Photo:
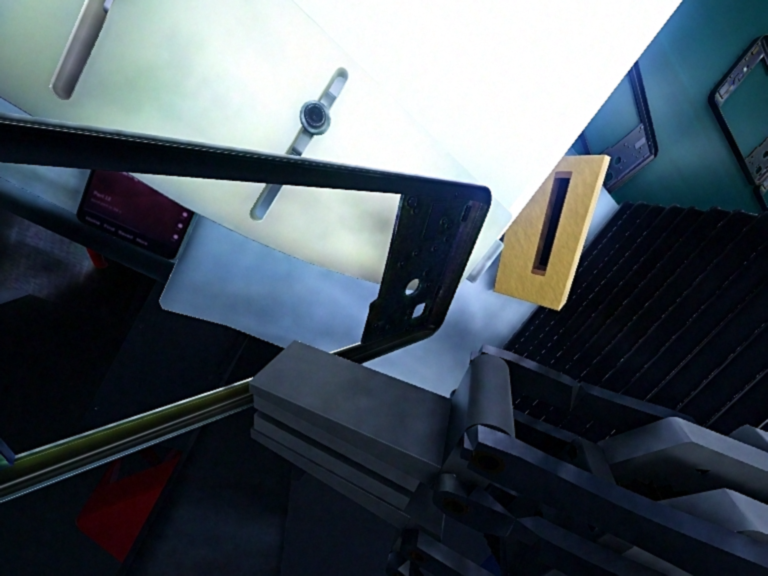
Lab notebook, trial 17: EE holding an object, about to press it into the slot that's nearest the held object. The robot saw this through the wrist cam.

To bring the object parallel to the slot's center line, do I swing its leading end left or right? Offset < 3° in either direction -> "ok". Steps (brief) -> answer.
Leading end at [459, 268]
50 mm back along its center line: [380, 282]
If it were straight, that would be at [391, 296]
The difference has a component of 13.4 px left
At about 2.02 px/mm, that's 13.4 / 2.02 = 6.6 mm
Its rear end leans asin(6.6 / 50) = 8° that way, so its leading end points right
So: Left
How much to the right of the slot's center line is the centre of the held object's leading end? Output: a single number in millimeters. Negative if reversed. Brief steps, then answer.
Leading end at [459, 268], slot at [549, 226]
Gap along the axis ≈ 174.9 mm
Pushed straight in, it lands at [554, 230]
Its miss has a component of 4.8 px right
Scale that way ≈ 1.2 px/mm
Offset = 4.8 / 1.2 = 4.0 mm
So: 4.0
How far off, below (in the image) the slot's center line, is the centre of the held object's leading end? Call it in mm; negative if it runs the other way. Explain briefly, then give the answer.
Leading end at [459, 268], slot at [549, 226]
Gap along the axis ≈ 174.9 mm
Pushed straight in, it lands at [554, 230]
Its miss has a component of 3.3 px toward the bottom of the picture
Scale that way ≈ 1.1 px/mm
Offset = 3.3 / 1.1 = 3.0 mm
So: 3.0
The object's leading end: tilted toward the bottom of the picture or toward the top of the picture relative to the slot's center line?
Down
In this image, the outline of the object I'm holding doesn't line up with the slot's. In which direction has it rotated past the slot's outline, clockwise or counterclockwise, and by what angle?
Clockwise, 13°.
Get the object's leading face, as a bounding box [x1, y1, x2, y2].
[433, 195, 494, 327]
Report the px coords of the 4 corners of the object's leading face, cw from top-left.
[481, 195], [494, 199], [441, 327], [433, 320]
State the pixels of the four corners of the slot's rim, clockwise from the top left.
[554, 177], [570, 177], [545, 271], [532, 268]
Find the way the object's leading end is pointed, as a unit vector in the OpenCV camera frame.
[0.78, -0.15, 0.60]
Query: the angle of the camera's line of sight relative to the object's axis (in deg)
37°
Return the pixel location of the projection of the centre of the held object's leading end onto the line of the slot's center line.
[453, 261]
